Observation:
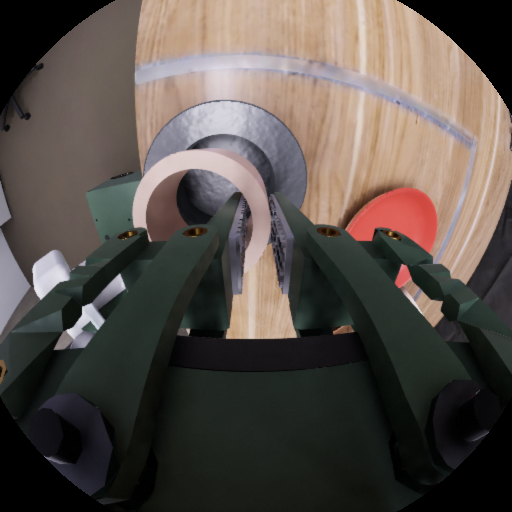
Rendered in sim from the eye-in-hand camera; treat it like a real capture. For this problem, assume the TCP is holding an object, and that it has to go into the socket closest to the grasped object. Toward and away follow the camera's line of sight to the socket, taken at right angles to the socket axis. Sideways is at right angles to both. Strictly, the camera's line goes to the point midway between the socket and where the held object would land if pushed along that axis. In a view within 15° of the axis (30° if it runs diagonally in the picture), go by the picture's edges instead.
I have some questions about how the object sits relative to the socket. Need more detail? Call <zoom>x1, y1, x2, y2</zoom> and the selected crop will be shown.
<zoom>150, 80, 370, 300</zoom>
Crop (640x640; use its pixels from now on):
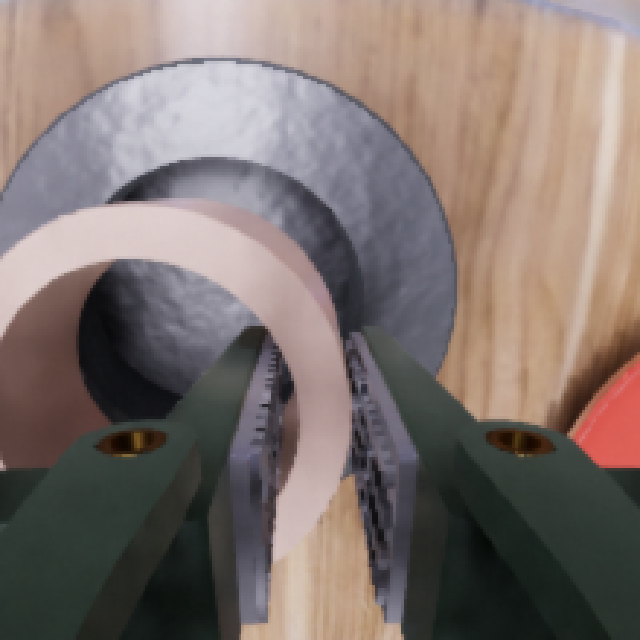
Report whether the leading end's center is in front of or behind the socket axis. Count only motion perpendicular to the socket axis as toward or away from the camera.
behind
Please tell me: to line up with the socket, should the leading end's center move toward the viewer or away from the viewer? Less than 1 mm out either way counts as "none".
toward
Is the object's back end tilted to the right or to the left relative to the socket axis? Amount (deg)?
left, 5 degrees
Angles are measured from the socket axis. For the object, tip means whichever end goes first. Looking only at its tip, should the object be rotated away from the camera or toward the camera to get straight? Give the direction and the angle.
Toward the camera, 3°
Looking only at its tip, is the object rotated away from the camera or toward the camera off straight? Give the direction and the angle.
Away from the camera, 3°
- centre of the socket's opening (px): [211, 309]
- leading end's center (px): [185, 351]
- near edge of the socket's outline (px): [263, 164]
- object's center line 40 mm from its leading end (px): [146, 405]
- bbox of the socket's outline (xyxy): [64, 156, 363, 442]
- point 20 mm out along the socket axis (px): [204, 331]
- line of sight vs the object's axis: 19 degrees
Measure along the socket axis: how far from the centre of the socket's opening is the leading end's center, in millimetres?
Hard to tell at this size: about 0 to 16 mm. A closer look would settle it.
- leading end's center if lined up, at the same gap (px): [208, 319]
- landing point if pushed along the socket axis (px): [189, 339]
